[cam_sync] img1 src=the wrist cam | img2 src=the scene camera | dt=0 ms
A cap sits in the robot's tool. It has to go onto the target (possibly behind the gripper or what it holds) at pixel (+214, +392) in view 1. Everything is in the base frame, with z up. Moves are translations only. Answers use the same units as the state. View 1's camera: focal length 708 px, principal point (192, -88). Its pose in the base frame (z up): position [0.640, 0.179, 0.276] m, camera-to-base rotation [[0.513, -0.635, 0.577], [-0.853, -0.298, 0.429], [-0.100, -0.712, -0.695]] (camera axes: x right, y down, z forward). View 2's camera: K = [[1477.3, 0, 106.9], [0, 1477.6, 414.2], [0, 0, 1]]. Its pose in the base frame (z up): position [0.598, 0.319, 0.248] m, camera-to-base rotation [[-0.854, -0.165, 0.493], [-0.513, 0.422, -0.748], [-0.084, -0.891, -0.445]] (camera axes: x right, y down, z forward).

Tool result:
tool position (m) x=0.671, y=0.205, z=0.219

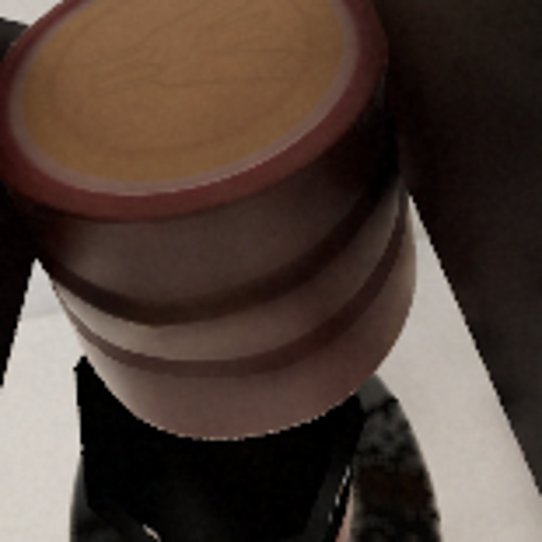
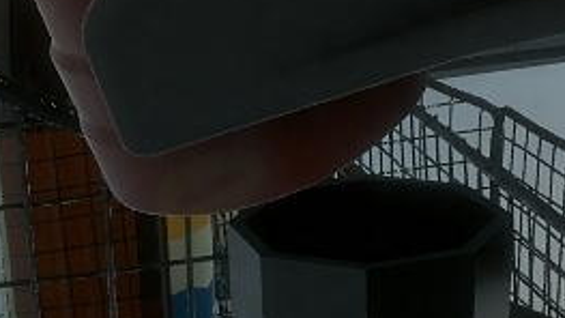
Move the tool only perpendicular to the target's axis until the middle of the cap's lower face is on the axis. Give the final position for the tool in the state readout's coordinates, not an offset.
x=0.662, y=0.203, z=0.219
